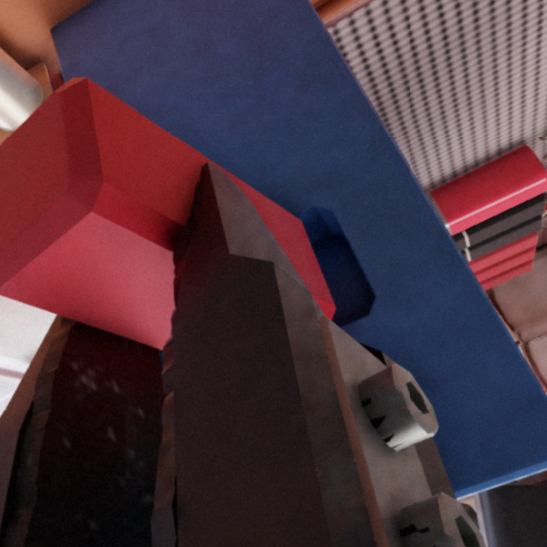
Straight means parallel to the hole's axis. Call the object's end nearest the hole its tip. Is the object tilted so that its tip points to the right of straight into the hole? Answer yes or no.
yes
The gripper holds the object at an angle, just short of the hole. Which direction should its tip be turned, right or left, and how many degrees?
Left, 16.6 degrees
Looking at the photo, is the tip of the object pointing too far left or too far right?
It's pointing too far right.
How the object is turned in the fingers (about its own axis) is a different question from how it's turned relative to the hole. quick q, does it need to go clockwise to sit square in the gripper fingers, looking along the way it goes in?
no
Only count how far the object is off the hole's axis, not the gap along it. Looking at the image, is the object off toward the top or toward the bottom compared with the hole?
It's off toward the bottom of the image.
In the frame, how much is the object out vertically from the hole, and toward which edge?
5 mm, toward the bottom edge
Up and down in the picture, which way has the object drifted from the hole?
Down
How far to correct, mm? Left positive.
-3 mm
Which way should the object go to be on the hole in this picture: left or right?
right
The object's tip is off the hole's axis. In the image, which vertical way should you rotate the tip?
Up
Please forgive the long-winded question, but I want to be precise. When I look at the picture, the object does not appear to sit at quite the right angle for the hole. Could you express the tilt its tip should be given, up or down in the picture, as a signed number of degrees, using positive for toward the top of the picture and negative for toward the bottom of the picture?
+4.5°
